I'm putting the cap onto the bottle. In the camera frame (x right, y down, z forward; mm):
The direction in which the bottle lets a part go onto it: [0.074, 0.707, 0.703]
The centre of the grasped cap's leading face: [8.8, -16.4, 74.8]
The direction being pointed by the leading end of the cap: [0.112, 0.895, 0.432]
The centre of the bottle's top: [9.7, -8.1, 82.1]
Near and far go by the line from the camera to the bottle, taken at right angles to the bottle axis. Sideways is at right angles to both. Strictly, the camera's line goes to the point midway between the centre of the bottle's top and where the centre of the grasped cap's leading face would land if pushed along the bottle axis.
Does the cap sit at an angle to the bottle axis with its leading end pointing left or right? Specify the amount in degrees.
right, 4.1°
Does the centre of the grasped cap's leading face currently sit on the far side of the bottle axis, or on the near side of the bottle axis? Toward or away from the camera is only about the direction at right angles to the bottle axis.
far side
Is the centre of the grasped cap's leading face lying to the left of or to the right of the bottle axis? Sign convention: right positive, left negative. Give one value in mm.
0
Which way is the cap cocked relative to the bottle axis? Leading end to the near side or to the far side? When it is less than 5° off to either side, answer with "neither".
near side
